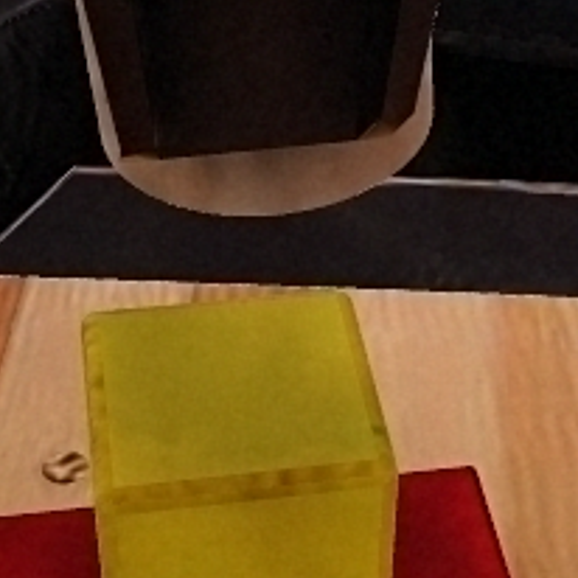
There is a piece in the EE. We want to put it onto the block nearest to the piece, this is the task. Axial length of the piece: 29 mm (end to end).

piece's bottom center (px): (268, 121)
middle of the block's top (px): (232, 381)
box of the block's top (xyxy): [79, 280, 400, 499]
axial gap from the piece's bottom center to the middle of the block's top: 32.2 mm
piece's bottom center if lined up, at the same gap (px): (220, 111)
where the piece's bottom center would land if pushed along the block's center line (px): (274, 391)

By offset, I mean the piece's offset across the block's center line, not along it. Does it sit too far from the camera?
No.

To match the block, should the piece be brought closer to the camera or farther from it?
Farther

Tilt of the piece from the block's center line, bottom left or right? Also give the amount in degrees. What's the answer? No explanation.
right, 4.2 deg

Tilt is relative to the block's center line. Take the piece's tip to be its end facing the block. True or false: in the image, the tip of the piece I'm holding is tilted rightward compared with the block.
True

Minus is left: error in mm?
4.2 mm

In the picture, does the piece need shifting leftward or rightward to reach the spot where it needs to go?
It needs shifting leftward.
